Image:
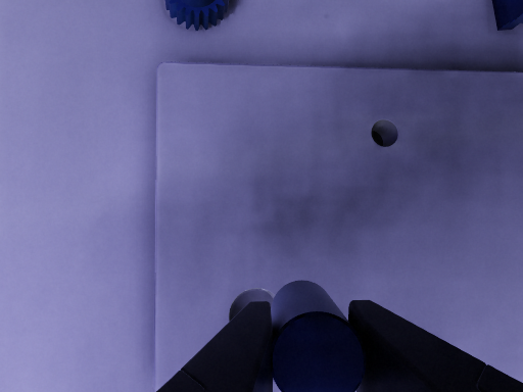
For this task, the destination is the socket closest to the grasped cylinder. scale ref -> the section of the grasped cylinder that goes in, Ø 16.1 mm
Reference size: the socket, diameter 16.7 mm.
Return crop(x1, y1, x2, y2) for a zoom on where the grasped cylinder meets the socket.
crop(190, 142, 440, 392)
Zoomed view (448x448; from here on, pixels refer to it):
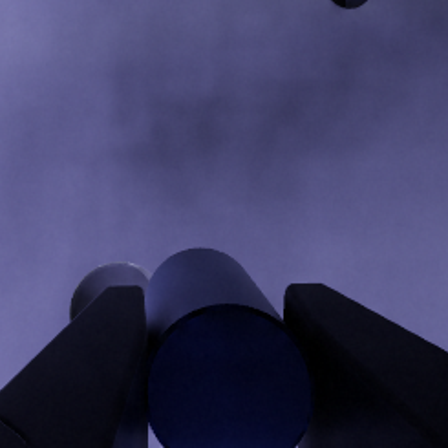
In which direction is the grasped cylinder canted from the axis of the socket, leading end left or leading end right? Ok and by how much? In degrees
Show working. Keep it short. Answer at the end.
Leading end at (200, 303)
30 mm back along its center line: (215, 347)
If it were straight, that would be at (252, 324)
The difference has a component of 36.8 px left
At about 8.64 px/mm, that's 36.8 / 8.64 = 4.3 mm
Its back end leans asin(4.3 / 30) = 8° that way, so its leading end points right
Answer: 8° right
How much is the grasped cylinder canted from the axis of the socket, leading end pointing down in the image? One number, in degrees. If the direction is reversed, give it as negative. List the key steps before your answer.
Leading end at (200, 303)
30 mm back along its center line: (215, 347)
If it were straight, that would be at (252, 324)
The difference has a component of 22.5 px down in the image
At about 9.05 px/mm, that's 22.5 / 9.05 = 2.5 mm
Its back end leans asin(2.5 / 30) = 5° that way, so its leading end points up in the image
Answer: -5
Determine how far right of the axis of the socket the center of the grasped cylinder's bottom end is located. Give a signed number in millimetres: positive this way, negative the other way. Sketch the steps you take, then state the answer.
Leading end at (200, 303), socket at (119, 312)
Gap along the axis ≈ 28.4 mm
Pushed straight in, it lands at (168, 289)
Its miss has a component of 49.0 px right
Scale that way ≈ 5.73 px/mm
Offset = 49.0 / 5.73 = 8.6 mm
Answer: 8.6
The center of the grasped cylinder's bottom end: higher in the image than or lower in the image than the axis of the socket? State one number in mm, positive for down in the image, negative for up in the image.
-3.7
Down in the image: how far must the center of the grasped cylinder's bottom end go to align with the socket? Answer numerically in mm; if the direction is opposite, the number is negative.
3.7
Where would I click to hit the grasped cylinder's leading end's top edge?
(200, 247)
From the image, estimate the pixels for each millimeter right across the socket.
5.8
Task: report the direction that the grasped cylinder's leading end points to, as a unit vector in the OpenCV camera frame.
[0.02, 0.05, 1.00]
